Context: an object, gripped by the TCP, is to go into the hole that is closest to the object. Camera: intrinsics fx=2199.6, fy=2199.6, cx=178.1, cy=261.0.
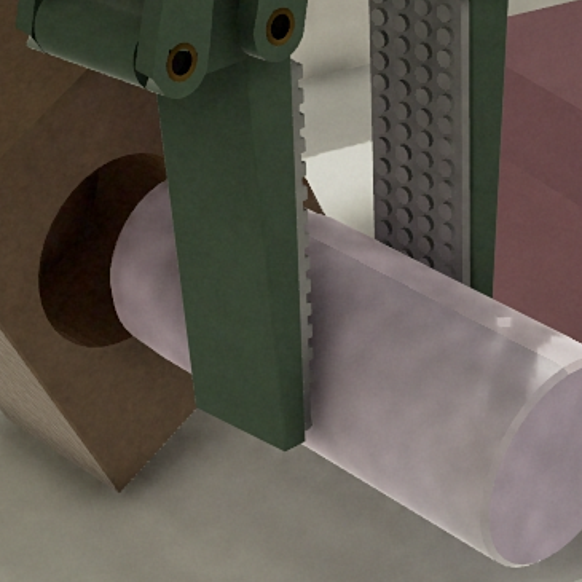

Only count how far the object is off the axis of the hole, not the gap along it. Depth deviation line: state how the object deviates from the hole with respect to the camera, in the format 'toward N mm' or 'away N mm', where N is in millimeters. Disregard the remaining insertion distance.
away 11.2 mm

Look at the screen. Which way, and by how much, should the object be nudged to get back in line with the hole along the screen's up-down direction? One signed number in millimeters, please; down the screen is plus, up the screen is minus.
+5.0 mm

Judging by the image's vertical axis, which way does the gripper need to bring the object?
Down

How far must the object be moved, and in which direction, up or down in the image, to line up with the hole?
5.0 mm down

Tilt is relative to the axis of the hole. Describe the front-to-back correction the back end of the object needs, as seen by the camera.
Leaning toward the camera
